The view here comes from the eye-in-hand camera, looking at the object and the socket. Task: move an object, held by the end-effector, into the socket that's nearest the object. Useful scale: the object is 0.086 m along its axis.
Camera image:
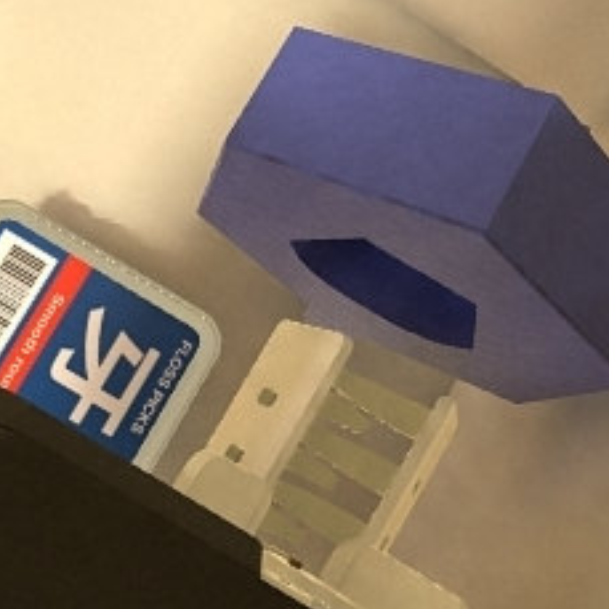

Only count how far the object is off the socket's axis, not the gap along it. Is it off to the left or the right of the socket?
right
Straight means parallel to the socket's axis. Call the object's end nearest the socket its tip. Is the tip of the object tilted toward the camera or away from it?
toward
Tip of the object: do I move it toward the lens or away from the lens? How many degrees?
Away from the lens, 4°
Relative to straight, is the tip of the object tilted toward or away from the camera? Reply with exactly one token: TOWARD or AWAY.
TOWARD
